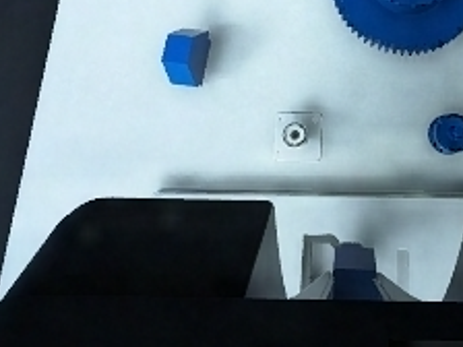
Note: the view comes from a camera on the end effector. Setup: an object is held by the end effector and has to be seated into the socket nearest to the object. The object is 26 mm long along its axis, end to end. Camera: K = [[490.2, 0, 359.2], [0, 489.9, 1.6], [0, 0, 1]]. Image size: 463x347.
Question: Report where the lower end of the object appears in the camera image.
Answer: [352, 269]
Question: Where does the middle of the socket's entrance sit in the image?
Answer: [323, 272]
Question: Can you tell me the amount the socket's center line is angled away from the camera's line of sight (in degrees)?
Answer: 12°
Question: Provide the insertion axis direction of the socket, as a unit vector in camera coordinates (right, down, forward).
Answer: [-0.03, 0.30, 0.95]
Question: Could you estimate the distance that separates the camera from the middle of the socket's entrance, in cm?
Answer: 19.0 cm
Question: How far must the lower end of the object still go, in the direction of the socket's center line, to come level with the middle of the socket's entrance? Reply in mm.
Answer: Unclear from nearly end-on: probably 0 to 11 mm. A side view would settle it.
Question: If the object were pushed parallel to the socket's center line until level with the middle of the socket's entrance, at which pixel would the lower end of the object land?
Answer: [352, 263]
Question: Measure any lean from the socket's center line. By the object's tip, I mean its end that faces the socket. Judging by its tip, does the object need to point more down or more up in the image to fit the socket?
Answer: down
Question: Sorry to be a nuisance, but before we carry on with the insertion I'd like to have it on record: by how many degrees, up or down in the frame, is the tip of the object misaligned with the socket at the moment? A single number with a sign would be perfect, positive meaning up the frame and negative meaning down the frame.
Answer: +10°
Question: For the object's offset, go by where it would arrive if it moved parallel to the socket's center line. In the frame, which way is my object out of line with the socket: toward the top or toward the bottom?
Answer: top
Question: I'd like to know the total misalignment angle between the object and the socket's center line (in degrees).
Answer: 10°
